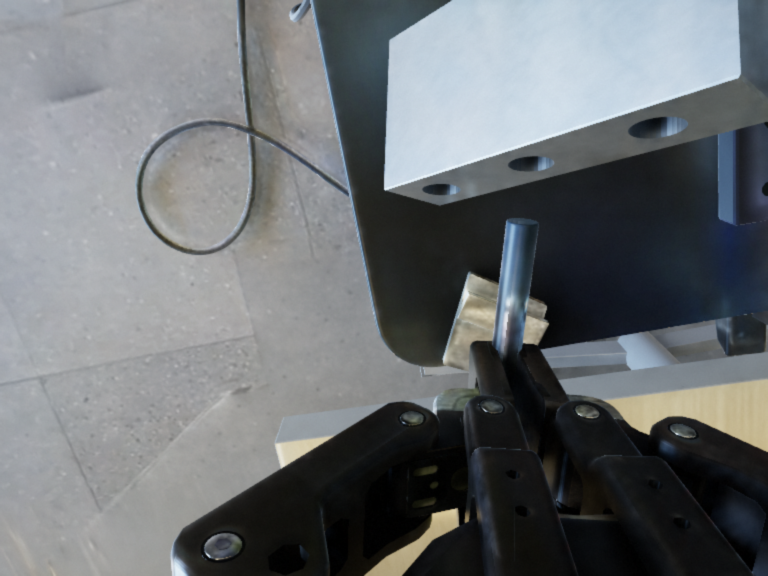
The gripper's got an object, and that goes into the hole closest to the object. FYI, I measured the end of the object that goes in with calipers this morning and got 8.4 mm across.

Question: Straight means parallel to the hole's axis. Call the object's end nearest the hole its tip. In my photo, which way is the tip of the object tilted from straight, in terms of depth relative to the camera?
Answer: Toward the camera
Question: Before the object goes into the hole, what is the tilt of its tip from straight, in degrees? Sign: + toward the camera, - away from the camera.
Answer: +26°
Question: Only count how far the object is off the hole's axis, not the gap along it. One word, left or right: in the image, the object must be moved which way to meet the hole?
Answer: right
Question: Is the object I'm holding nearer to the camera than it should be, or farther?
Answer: It's nearer than it should be.
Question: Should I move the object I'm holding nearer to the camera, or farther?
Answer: I should move it farther.
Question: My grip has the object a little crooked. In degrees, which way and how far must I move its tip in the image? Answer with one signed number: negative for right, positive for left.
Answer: 7°
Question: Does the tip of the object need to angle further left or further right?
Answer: Further left
